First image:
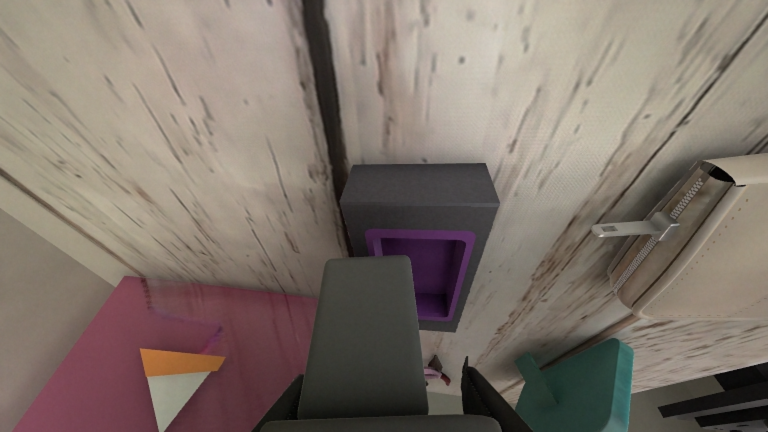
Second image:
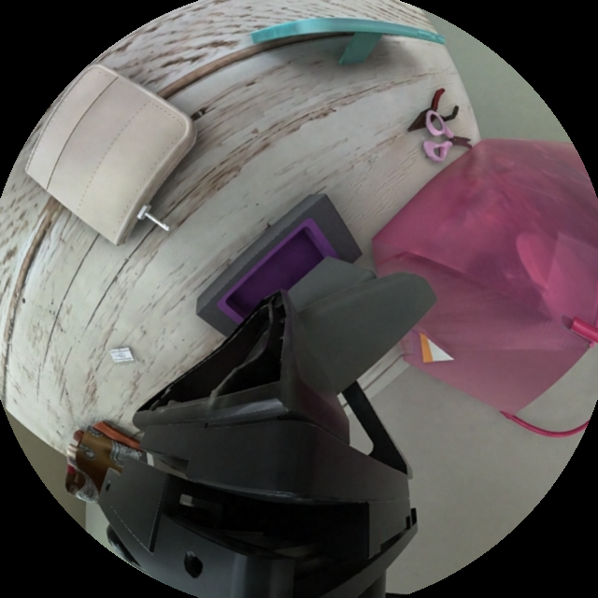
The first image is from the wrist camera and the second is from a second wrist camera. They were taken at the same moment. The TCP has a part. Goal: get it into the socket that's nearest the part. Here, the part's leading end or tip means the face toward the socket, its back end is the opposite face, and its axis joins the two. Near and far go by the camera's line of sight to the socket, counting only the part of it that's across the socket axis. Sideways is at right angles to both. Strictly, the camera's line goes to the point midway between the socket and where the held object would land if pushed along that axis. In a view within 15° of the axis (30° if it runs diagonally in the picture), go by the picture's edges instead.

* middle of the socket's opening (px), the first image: (416, 285)
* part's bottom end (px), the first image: (373, 294)
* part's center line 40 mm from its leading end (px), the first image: (373, 391)
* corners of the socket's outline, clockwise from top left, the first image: (372, 237), (467, 240), (447, 317), (385, 313)
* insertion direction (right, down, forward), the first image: [0.11, -0.70, 0.71]
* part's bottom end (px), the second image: (304, 305)
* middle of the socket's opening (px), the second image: (282, 282)
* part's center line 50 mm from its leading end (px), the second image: (337, 339)
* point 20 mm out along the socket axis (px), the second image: (293, 293)
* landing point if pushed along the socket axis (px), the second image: (300, 301)
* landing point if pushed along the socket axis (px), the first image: (375, 283)
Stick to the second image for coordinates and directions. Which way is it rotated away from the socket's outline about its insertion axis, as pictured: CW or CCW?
CW
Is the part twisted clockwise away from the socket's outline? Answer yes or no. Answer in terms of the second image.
Yes
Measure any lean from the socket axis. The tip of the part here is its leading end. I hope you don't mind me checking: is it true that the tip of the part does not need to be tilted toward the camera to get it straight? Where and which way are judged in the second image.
No
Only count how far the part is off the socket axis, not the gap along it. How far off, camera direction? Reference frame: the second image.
21.6 mm too far from the camera.
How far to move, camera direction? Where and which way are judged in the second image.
21.6 mm toward the camera.
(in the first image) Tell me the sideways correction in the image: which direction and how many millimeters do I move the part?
Right, 21.5 mm
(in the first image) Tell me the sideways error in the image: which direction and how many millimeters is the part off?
Left, 21.5 mm
